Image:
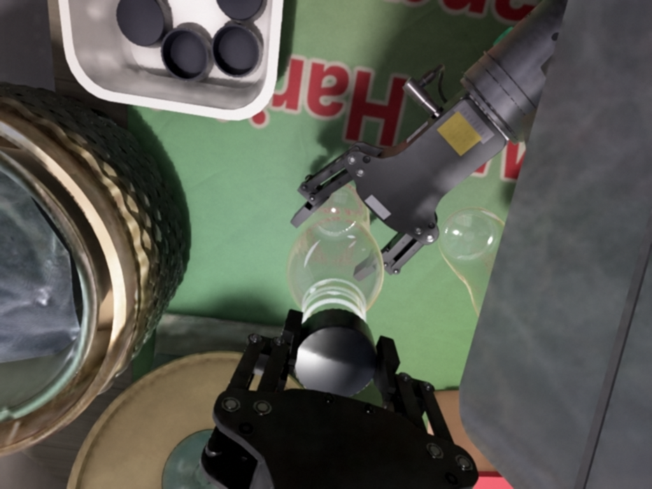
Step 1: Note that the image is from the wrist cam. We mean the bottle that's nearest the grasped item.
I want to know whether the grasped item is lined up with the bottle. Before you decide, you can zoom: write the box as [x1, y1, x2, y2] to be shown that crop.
[270, 280, 390, 400]
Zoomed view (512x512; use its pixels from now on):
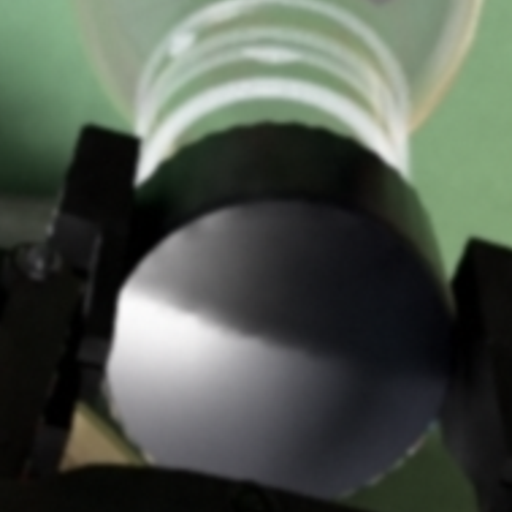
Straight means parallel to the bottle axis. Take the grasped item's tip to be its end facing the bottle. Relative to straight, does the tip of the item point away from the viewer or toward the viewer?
away
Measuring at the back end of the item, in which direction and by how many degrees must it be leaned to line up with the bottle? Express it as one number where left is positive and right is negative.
+2°
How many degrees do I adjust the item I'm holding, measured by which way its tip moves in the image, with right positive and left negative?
2°
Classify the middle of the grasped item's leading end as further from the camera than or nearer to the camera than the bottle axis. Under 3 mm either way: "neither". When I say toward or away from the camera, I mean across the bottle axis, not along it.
Further
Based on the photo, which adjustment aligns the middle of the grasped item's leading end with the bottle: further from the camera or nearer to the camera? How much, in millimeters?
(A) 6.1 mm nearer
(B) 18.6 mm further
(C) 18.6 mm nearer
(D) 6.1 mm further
A
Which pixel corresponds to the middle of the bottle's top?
(270, 203)
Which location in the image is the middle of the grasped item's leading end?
(273, 274)
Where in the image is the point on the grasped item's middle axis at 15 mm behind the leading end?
(278, 344)
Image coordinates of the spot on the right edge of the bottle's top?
(408, 206)
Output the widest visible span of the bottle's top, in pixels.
274 px
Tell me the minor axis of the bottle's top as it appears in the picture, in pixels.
232 px
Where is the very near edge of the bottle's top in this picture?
(272, 82)
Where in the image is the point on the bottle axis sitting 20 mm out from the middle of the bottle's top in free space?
(267, 305)
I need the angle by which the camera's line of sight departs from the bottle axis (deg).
34°
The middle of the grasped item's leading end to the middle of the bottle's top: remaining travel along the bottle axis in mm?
5.9 mm
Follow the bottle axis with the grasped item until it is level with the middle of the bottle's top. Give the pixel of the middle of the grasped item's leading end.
(274, 245)
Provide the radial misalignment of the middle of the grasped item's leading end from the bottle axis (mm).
6.1 mm
